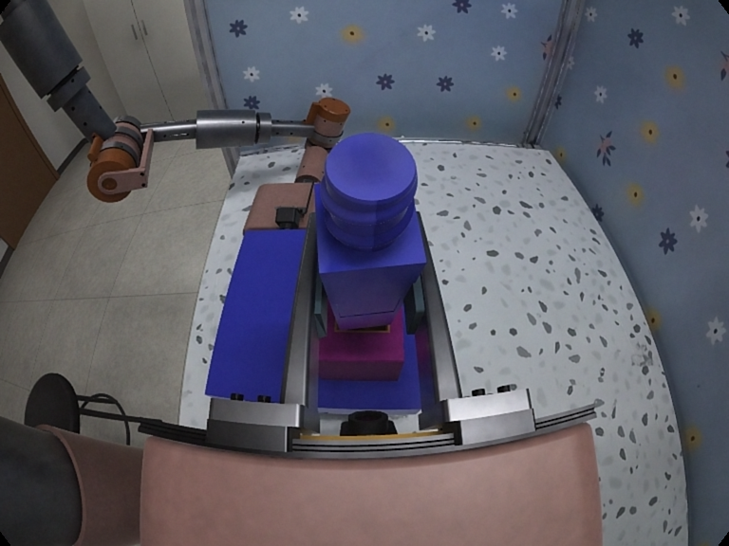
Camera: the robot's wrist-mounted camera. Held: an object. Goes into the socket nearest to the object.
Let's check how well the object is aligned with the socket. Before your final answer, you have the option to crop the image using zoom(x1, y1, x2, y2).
zoom(200, 100, 470, 370)
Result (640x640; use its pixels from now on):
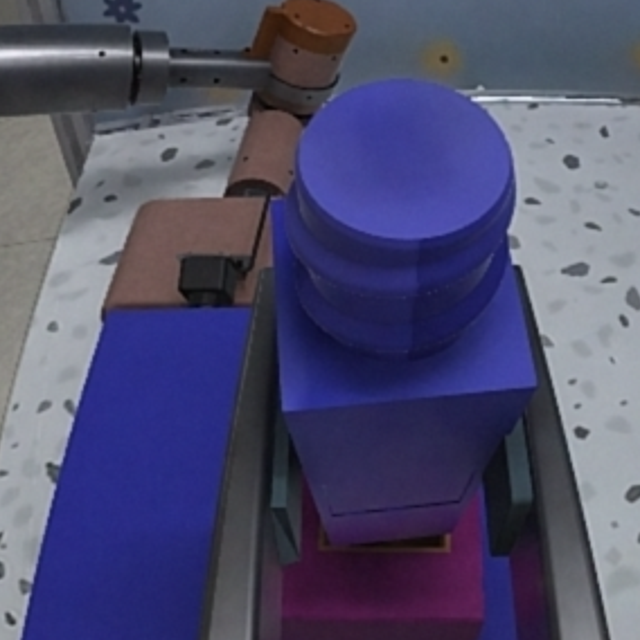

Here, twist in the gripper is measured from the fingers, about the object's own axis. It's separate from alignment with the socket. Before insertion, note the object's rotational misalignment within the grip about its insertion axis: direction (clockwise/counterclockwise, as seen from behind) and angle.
Counterclockwise, 5°

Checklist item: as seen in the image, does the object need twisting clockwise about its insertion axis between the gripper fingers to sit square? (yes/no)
Yes

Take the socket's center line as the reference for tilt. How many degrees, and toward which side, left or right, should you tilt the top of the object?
2 degrees, left

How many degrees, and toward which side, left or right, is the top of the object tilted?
2 degrees, right

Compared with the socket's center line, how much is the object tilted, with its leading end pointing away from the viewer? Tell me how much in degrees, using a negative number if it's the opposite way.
14

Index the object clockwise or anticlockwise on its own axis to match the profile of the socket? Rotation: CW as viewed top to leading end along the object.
clockwise

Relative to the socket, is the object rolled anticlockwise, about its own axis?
yes
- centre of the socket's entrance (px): (385, 492)
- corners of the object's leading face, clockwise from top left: (320, 432), (435, 420), (451, 533), (331, 546)
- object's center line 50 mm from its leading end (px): (388, 417)
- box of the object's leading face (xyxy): [320, 420, 451, 546]
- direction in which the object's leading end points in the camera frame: [-0.02, 0.33, 0.94]
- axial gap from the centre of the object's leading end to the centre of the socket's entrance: 6.2 mm
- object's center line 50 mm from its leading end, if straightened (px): (377, 361)
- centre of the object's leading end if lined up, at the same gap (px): (384, 481)
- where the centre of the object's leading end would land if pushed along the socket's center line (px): (385, 493)
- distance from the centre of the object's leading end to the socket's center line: 0.2 mm
